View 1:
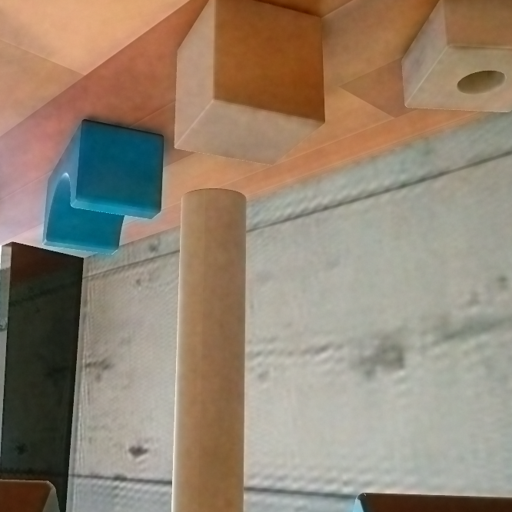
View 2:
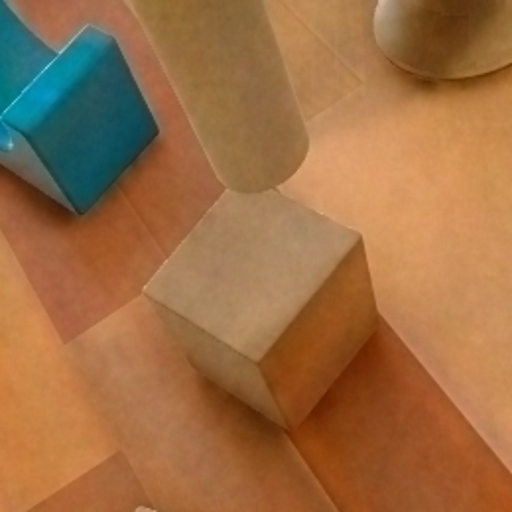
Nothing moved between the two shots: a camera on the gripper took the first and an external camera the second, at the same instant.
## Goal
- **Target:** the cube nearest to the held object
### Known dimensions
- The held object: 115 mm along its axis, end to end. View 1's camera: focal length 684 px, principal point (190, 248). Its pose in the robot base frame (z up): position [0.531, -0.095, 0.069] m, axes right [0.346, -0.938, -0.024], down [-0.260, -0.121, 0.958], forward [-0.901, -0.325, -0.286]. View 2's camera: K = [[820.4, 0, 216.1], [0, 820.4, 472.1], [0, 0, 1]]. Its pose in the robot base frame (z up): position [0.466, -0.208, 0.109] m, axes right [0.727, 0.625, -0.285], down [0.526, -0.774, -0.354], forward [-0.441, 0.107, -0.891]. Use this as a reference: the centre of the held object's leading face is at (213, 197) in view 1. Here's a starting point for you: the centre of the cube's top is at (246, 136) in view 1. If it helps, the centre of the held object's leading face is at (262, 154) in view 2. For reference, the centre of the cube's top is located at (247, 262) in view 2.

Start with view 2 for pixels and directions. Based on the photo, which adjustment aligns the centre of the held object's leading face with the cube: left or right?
Left

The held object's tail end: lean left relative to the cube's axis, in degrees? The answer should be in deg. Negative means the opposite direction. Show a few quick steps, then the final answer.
Leading end at (262, 154)
20 mm back along its center line: (216, 50)
If it were straight, that would be at (227, 49)
The difference has a component of 10.4 px left
At about 7.63 px/mm, that's 10.4 / 7.63 = 1.4 mm
Its tail end leans asin(1.4 / 20) = 4° that way, so its leading end points right
Answer: 4

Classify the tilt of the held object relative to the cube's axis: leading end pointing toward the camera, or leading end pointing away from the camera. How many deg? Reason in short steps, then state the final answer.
If it were straight, the held object would be seen about 44° from end-on
It's seen about 46° from end-on
Its tail end leans 46 - 44 = 2° away from the camera, so its leading end points toward the camera
Answer: Toward, 2 deg

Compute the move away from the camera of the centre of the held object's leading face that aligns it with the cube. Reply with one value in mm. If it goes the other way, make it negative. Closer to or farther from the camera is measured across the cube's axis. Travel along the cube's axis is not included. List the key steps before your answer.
View 2: leading end at (262, 154), cube at (247, 262)
View 1: leading end at (213, 197), cube at (246, 136)
Let g be the gap along the axis, d the offset away from view 2's camera, and s the offset to the right in view 2
s ≈ 8.5 mm
In view 2 it looks 13.9 mm out along the axis: 0.62 g + 0.78 d - 0.04 s = 13.9
In view 1 it looks 14.1 mm out along the axis: 0.9 g + 0.23 d - 0.37 s = 14.1
Solving: g = 18.2 mm, d = 3.8 mm
Answer: -3.8
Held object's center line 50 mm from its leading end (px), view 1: (211, 413)
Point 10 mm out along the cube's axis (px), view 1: (246, 173)
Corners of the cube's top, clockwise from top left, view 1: (213, 99), (327, 123), (273, 166), (172, 149)
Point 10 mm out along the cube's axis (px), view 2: (232, 226)
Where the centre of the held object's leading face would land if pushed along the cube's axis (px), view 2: (286, 227)
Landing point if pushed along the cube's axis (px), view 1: (215, 127)

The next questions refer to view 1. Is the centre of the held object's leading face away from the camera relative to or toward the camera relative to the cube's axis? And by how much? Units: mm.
Toward, 5.0 mm

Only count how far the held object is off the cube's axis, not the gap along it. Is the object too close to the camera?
Yes.
